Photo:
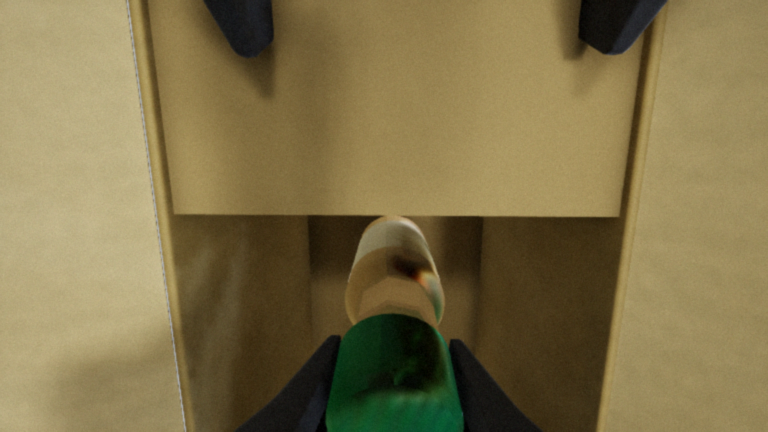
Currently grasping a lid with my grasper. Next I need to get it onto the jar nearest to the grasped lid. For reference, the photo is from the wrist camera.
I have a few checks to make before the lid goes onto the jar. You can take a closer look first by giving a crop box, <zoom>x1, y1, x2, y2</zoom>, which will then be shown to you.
<zoom>300, 212, 520, 432</zoom>
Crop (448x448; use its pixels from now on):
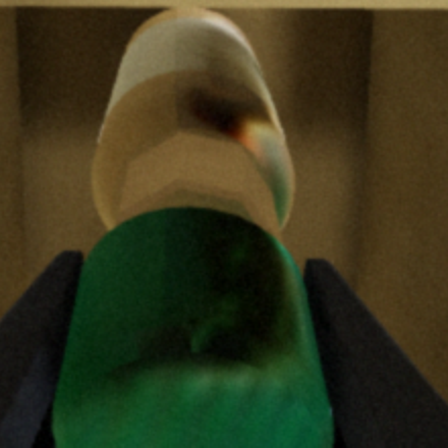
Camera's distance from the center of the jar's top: 11.7 cm
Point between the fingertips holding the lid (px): (193, 287)
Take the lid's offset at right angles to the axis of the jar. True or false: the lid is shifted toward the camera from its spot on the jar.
False
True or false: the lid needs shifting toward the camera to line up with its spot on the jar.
True
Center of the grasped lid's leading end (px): (191, 301)
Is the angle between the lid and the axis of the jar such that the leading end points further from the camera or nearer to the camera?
Nearer
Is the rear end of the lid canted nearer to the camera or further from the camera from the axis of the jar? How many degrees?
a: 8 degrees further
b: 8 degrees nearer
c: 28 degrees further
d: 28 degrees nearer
a
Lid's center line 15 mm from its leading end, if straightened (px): (190, 375)
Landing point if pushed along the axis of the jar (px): (191, 273)
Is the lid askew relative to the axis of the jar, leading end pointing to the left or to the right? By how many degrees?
0 degrees
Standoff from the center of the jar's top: 6.9 mm
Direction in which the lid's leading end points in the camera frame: [0.04, -0.35, 0.94]
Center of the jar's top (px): (194, 263)
